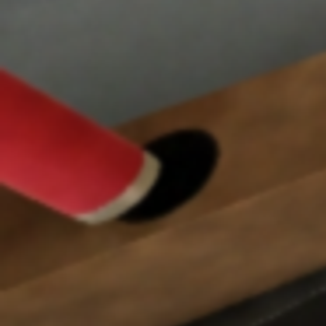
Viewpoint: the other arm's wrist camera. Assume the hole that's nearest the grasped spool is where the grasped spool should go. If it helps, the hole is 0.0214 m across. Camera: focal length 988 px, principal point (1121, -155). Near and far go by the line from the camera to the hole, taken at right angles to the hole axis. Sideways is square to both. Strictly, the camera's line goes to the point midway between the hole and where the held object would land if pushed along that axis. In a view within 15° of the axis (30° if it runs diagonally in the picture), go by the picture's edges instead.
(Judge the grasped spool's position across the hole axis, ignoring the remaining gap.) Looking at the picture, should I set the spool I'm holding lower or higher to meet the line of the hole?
higher
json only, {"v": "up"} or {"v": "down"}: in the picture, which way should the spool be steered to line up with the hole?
{"v": "up"}
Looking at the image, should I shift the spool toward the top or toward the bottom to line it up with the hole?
Shift it toward the top of the image.
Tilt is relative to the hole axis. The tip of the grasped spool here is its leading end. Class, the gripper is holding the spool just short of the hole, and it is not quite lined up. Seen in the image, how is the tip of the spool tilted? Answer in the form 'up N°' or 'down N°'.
down 2°
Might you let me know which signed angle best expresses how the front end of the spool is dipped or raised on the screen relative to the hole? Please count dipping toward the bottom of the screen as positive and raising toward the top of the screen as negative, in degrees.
+2°
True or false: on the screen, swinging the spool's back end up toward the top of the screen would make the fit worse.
True
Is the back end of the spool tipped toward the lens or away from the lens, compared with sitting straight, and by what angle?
Away from the lens, 12°
